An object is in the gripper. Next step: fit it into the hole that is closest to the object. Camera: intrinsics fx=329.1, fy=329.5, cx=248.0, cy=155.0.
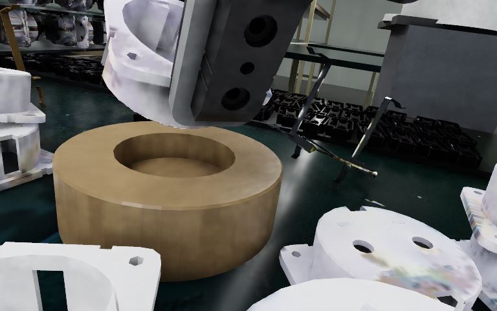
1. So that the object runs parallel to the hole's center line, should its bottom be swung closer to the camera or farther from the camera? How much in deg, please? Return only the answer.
23° closer
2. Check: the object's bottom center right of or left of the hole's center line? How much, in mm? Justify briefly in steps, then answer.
Bottom at [168, 85], hole at [176, 151]
Gap along the axis ≈ 23.7 mm
Pushed straight in, it lands at [165, 152]
Its miss has a component of 11.0 px left
Scale that way ≈ 2.89 px/mm
Offset = 11.0 / 2.89 = 3.8 mm
Answer: 3.8 mm left
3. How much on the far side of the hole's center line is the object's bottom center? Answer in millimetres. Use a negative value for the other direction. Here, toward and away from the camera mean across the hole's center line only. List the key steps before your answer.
Bottom at [168, 85], hole at [176, 151]
Gap along the axis ≈ 23.7 mm
Pushed straight in, it lands at [165, 152]
Its miss has a component of 1.4 px closer to the camera
Scale that way ≈ 1.04 px/mm
Offset = 1.4 / 1.04 = 1.3 mm
Answer: -1.3
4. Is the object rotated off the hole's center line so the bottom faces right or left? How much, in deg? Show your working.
Bottom at [168, 85]
10 mm back along its center line: [178, 59]
If it were straight, that would be at [169, 53]
The difference has a component of 9.1 px right
At about 3.3 px/mm, that's 9.1 / 3.3 = 2.8 mm
Its tail end leans asin(2.8 / 10) = 16° that way, so its bottom points left
Answer: 16° left
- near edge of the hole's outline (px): [176, 177]
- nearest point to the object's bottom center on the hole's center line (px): [180, 85]
